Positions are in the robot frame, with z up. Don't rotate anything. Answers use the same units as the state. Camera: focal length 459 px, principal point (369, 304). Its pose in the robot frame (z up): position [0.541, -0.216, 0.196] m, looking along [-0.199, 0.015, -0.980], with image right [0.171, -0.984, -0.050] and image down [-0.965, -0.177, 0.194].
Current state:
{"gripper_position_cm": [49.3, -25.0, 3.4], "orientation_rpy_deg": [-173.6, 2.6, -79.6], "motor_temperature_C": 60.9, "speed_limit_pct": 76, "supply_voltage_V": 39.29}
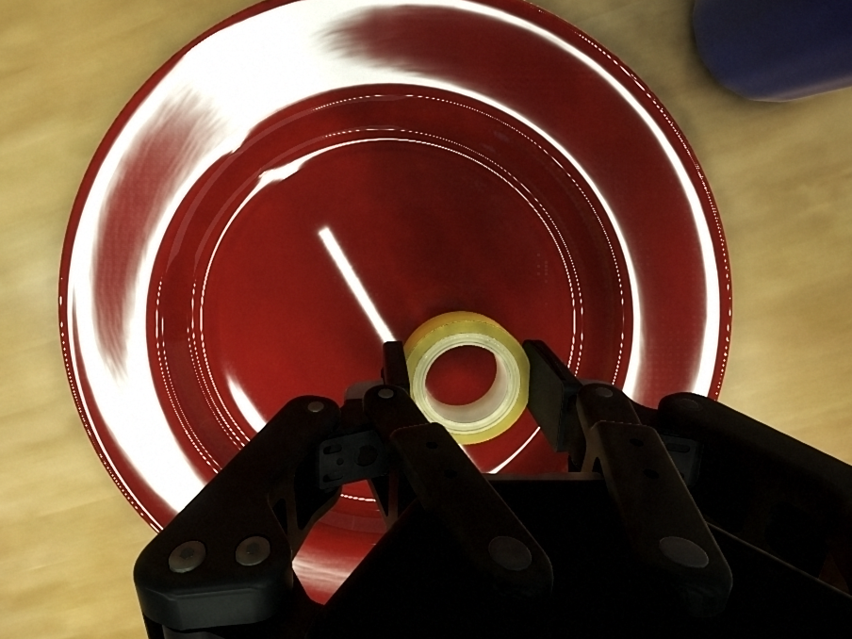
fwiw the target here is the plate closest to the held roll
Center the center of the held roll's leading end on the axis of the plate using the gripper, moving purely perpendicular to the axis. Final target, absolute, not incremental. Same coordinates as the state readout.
[49.4, -22.1, 3.4]
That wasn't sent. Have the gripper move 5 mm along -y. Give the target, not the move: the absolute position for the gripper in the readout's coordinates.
[49.3, -25.5, 3.4]
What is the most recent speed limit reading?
76%
